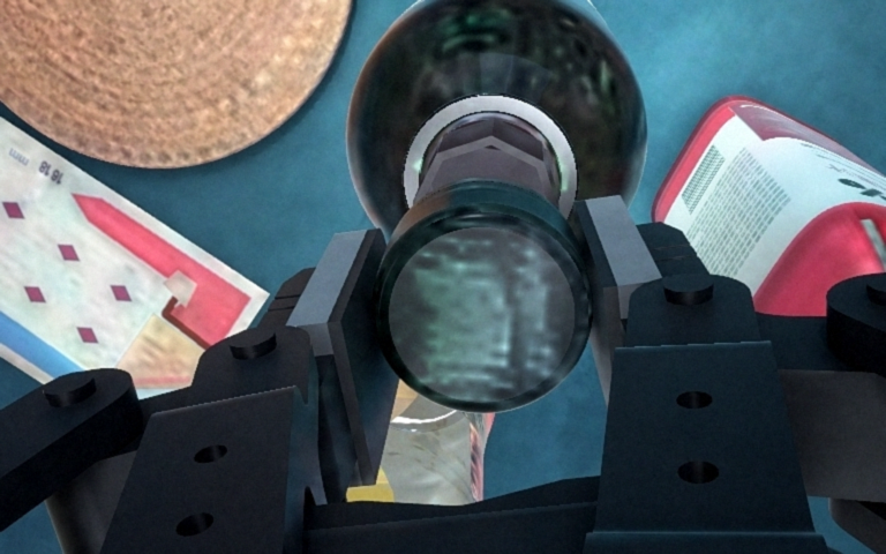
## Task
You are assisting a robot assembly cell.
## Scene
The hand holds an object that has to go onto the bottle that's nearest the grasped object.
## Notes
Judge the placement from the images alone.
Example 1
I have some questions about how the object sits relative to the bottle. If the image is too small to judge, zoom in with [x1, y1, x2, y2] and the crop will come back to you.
[280, 10, 690, 420]
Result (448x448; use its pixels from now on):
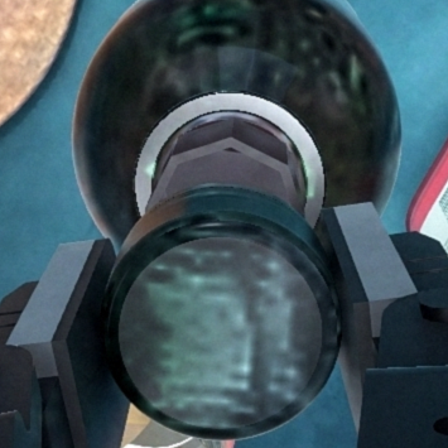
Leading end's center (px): (221, 288)
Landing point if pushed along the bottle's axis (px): (226, 246)
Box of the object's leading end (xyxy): [115, 182, 330, 387]
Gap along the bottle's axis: 1.8 cm
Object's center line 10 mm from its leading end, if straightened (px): (218, 315)
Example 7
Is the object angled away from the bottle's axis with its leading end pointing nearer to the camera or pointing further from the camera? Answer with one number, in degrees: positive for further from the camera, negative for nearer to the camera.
3
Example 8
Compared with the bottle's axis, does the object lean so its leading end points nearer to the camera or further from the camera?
Further
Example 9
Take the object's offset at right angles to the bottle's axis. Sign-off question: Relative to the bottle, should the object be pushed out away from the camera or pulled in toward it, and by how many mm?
In toward the camera, 5 mm
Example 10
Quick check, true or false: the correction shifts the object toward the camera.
True
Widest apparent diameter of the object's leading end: 216 px
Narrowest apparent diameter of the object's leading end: 205 px
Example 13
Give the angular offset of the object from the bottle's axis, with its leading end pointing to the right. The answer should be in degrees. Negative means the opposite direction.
-1
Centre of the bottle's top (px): (224, 216)
